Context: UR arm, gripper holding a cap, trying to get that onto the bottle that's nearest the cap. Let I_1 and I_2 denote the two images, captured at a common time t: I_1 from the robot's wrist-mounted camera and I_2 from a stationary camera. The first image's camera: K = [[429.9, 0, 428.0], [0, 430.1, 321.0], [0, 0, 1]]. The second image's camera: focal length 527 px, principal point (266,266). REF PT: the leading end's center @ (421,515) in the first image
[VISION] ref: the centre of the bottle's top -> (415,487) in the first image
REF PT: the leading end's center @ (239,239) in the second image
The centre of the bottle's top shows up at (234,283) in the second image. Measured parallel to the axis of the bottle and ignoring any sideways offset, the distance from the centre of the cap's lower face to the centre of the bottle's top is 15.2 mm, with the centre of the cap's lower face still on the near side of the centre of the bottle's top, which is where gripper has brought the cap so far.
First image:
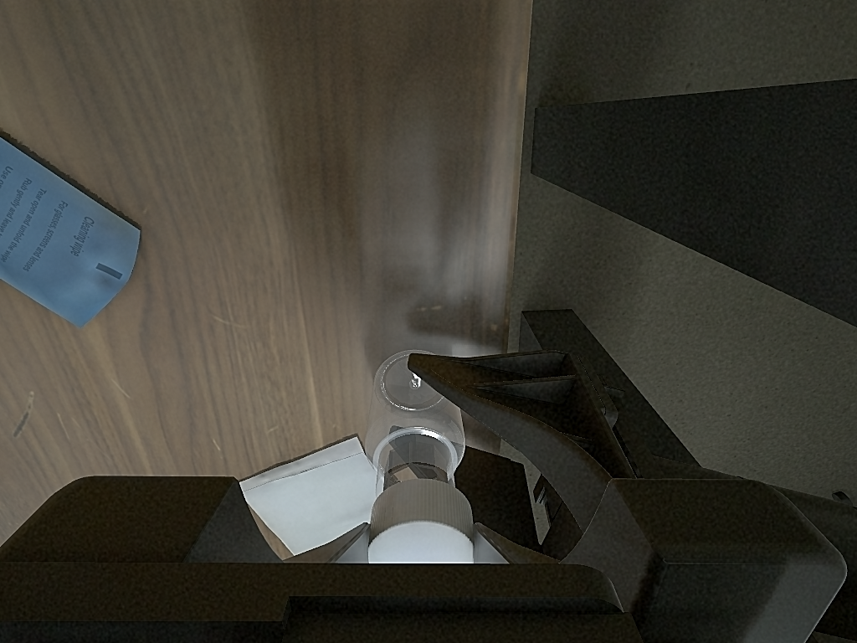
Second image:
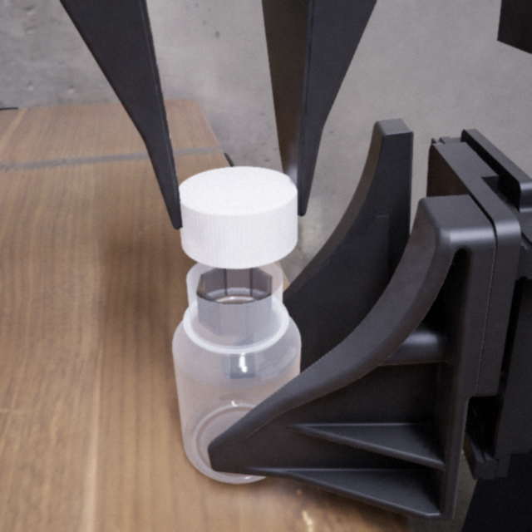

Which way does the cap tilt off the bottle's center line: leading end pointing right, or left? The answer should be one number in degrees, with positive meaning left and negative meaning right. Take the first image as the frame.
-1
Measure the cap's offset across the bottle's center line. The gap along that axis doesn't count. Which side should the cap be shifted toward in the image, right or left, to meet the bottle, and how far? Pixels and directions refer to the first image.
Left, 2.4 mm
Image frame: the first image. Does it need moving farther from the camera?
Yes.
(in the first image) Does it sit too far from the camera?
No.
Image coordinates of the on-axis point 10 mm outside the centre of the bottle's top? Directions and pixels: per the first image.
(415,507)
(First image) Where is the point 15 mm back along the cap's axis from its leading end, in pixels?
(421,552)
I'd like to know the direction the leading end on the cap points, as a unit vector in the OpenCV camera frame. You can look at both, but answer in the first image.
[-0.01, -0.43, 0.90]
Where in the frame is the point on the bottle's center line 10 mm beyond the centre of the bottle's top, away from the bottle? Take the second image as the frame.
(233,257)
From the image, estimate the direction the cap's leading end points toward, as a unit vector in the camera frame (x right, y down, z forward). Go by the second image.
[0.02, 0.86, 0.52]
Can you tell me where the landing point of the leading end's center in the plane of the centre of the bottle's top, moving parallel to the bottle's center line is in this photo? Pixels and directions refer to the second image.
(241,279)
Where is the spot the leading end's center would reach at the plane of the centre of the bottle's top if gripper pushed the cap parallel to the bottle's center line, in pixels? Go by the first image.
(421,483)
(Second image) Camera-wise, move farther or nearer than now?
Nearer
